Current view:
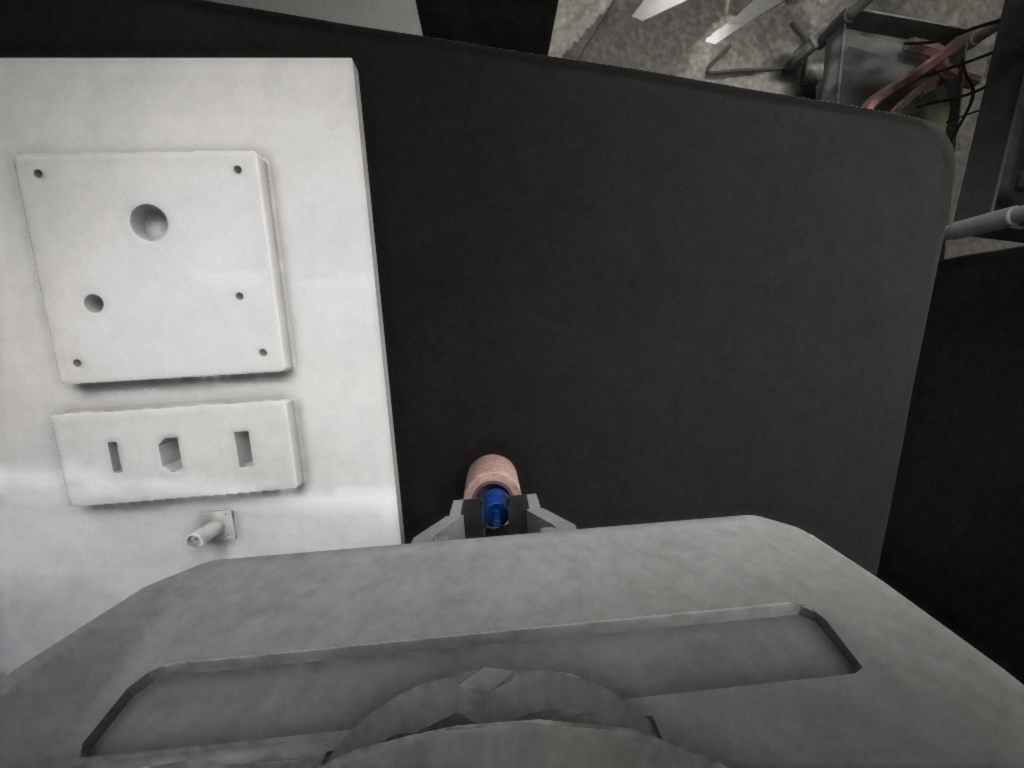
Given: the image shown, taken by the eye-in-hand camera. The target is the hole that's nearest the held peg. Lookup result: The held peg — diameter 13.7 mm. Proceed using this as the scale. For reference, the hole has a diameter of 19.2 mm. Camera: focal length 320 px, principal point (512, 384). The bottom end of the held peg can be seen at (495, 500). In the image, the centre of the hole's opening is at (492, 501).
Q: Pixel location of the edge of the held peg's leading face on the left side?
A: (482, 501)
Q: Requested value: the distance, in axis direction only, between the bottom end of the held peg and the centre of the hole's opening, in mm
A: 3.6 mm
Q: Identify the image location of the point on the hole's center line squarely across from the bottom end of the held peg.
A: (492, 504)
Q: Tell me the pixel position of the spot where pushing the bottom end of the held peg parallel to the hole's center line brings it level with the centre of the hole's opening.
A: (495, 497)
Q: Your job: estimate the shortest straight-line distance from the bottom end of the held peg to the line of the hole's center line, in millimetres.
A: 2.6 mm
